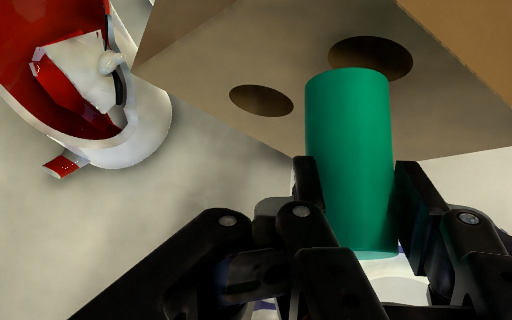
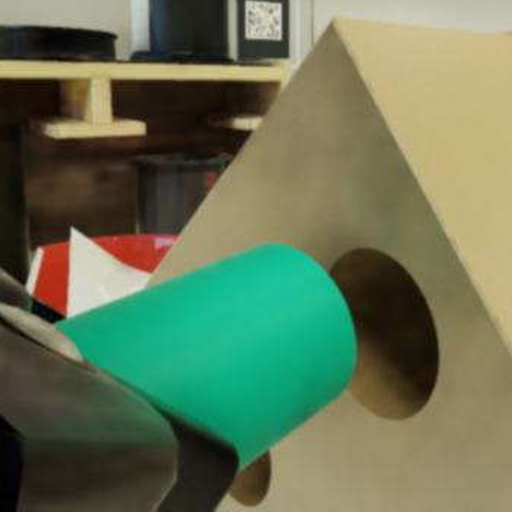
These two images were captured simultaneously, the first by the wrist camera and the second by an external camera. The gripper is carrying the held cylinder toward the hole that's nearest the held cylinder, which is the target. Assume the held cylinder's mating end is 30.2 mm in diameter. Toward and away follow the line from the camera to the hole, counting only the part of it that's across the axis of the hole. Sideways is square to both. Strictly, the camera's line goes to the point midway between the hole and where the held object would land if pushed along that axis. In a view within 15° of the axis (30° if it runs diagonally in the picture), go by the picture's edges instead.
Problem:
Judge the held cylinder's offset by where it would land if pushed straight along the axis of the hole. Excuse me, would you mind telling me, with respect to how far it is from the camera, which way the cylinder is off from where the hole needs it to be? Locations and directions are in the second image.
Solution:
Too far from the camera
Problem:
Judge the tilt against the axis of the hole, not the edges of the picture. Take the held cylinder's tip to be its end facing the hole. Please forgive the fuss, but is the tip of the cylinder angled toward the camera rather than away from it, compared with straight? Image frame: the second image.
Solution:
No
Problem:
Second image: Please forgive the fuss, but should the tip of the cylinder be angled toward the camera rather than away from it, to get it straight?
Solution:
Yes
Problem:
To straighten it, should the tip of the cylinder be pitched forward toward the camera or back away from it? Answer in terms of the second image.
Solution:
The tip should be pitched forward toward the camera.
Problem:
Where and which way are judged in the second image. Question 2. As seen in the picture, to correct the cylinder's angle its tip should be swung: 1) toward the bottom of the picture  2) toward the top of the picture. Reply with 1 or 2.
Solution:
1
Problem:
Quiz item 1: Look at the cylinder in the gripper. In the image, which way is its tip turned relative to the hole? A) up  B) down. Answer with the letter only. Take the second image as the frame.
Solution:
A
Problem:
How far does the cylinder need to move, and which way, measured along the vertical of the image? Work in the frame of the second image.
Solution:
6 mm toward the bottom
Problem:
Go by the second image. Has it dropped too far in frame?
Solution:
No
